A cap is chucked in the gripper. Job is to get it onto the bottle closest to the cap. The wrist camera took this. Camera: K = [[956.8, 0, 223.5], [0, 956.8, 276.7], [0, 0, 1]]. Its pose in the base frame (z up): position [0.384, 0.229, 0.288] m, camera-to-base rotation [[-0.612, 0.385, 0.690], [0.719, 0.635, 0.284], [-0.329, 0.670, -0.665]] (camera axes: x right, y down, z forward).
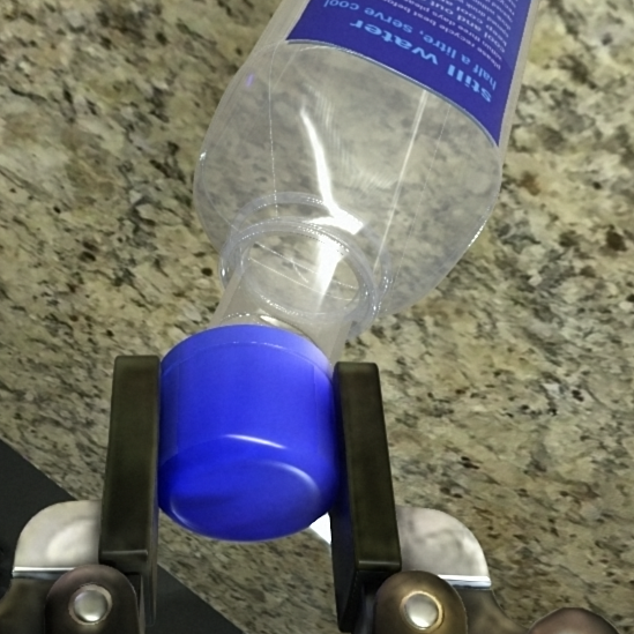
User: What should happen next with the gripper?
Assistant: Swing the cap's back end 18.3° to the left and 4.6° further from the camera, pivoting on its leading end. Shift the cap 2.1 mm to the right and 6.7 mm further from the camera. Then guide it straight on.

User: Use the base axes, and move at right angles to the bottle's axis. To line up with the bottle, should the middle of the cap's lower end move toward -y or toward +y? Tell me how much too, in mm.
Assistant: 4.9 mm +y

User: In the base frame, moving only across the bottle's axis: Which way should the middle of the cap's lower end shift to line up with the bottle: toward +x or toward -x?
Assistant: +x

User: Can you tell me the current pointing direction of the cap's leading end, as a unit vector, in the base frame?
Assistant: [0.21, -0.24, -0.95]

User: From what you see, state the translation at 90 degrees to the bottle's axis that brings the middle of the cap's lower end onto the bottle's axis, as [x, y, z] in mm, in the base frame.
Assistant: [5.0, 4.9, 0.0]

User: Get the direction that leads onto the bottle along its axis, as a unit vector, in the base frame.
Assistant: [0.00, 0.00, -1.00]

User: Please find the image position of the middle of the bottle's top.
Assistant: (267, 356)

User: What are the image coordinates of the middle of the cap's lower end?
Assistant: (244, 383)

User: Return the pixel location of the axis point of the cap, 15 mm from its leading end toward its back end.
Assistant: (245, 456)

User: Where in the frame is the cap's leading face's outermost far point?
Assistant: (225, 434)

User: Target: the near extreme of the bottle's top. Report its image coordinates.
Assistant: (285, 315)

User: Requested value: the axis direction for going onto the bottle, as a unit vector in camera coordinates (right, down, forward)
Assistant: [0.33, -0.67, 0.67]

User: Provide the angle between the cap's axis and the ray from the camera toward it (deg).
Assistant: 51.3

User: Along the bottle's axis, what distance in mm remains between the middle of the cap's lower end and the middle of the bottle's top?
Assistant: 12.7 mm
